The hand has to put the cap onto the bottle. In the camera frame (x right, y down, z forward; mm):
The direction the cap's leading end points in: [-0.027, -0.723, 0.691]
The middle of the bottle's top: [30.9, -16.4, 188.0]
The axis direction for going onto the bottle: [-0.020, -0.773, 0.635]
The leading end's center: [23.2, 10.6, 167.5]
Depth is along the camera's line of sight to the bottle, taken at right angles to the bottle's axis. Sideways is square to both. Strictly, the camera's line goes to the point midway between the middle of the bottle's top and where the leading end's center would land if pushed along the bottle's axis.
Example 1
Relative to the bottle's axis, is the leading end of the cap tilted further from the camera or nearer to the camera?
Further
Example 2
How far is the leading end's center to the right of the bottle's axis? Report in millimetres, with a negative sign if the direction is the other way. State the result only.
-8.5
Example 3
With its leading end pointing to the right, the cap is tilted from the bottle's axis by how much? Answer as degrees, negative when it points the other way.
-1
